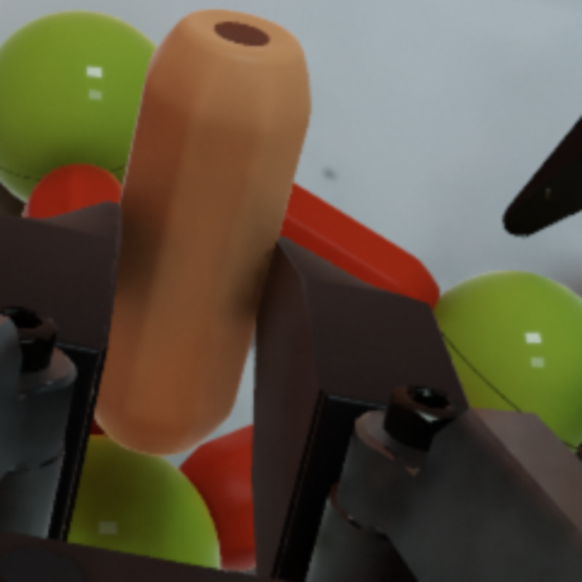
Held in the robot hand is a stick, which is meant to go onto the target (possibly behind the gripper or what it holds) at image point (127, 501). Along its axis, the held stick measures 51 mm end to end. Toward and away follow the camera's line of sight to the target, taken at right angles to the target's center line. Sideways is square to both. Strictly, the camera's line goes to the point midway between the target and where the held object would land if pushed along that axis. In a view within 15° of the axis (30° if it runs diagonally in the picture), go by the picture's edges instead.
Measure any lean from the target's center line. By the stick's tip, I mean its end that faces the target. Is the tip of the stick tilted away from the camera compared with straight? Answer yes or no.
no

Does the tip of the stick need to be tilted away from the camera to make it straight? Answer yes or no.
yes

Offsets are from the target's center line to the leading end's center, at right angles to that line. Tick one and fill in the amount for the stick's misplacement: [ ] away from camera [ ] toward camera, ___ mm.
Away from camera, 2 mm

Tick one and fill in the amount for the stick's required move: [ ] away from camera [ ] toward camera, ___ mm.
Toward camera, 2 mm

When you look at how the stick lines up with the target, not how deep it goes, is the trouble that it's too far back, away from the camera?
Yes

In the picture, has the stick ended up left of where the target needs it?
Yes

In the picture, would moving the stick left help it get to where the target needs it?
No

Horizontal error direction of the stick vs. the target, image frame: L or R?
L

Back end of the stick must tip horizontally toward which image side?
Right
